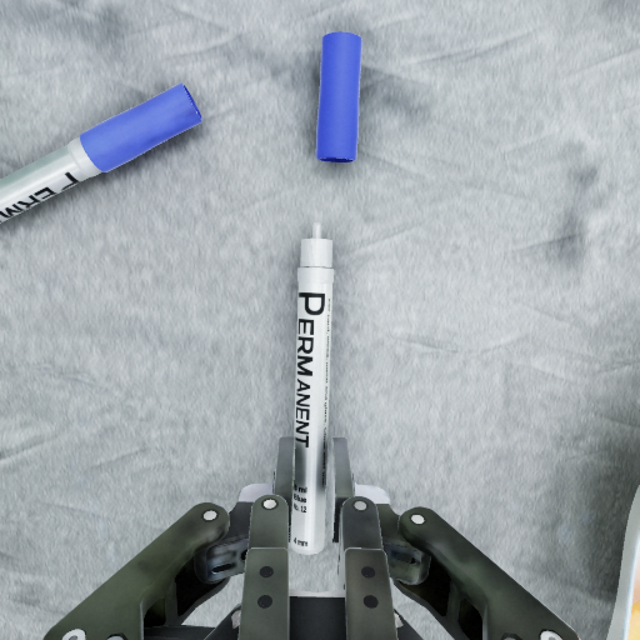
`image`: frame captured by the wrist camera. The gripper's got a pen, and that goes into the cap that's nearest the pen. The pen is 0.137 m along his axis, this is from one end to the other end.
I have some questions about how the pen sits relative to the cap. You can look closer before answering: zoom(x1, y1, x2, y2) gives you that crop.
zoom(180, 100, 390, 310)
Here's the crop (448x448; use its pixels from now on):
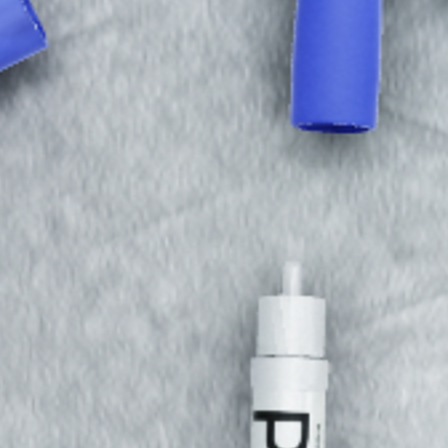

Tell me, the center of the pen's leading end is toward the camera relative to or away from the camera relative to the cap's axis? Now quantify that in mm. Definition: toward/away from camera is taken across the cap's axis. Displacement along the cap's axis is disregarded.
Can't tell exactly from this view: somewhere between 12 mm toward and 5 mm away. A closer look or another angle would help.

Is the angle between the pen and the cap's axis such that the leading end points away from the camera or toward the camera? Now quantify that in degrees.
away, 9 degrees

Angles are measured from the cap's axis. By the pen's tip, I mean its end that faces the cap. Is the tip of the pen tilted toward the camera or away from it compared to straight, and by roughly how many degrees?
Away from the camera, 9°
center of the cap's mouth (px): (333, 128)
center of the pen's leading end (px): (293, 259)
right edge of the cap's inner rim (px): (370, 130)
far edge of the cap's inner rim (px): (332, 132)
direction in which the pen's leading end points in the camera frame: [0.03, -1.00, -0.04]
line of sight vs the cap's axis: 83 degrees
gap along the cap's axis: 25 mm
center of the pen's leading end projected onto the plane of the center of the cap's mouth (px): (299, 124)
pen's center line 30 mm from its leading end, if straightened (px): (286, 413)
